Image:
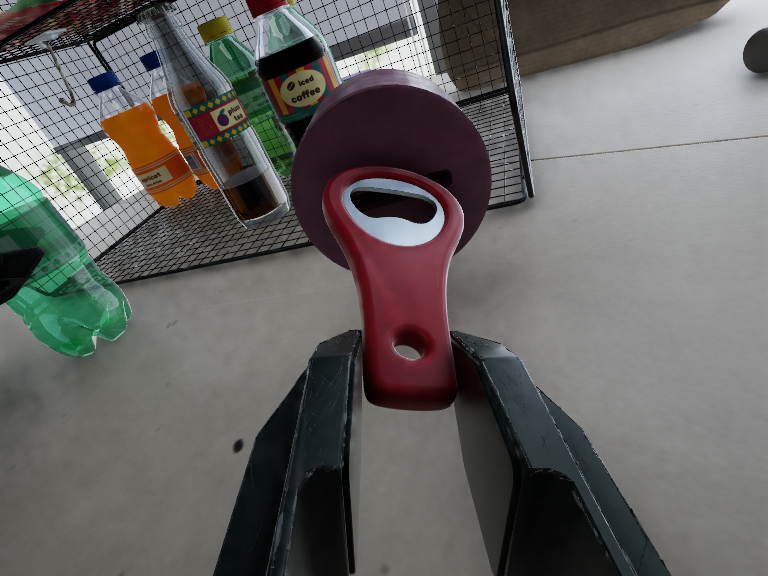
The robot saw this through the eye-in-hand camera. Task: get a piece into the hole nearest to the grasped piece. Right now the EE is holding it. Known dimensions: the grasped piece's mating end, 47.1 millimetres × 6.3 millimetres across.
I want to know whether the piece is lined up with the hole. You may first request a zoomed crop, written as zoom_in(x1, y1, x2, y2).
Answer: zoom_in(190, 50, 580, 440)
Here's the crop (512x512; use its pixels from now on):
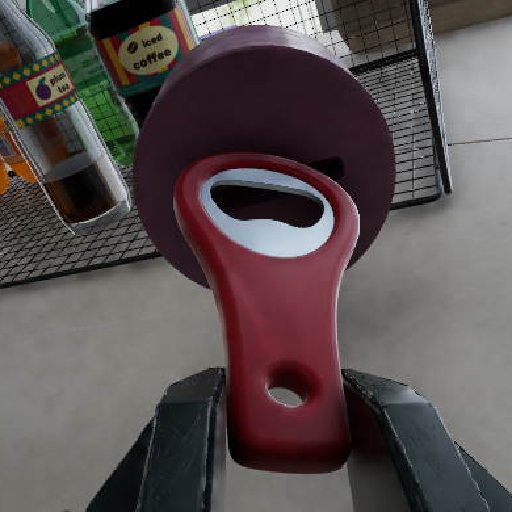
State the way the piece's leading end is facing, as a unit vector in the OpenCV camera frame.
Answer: [-0.04, -0.69, 0.72]
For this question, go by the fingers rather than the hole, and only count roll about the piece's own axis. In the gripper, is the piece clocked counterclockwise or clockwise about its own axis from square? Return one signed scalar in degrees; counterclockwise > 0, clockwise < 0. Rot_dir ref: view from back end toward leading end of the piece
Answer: -11
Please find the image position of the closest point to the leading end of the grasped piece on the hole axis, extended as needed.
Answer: (265, 193)
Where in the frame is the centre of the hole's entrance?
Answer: (264, 189)
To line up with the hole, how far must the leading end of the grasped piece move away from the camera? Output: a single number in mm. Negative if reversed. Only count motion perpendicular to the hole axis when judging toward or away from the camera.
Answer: +10.1
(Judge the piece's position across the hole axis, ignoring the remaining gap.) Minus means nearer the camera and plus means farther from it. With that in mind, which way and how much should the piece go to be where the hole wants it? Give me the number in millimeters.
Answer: +10.1 mm
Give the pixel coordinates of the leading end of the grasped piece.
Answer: (263, 159)
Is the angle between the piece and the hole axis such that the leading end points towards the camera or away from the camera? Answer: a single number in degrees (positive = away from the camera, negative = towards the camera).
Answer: -11
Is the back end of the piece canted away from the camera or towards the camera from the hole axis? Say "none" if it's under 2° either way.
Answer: away
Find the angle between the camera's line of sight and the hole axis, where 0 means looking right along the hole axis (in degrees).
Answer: 21
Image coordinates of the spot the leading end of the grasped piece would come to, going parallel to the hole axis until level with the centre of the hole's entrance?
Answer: (262, 156)
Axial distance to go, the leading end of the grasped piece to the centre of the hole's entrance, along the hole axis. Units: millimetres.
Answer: 3.2 mm
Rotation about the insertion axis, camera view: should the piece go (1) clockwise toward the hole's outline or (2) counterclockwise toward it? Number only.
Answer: 2
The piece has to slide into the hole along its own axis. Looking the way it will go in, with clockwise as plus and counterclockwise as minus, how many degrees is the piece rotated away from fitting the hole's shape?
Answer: +27°
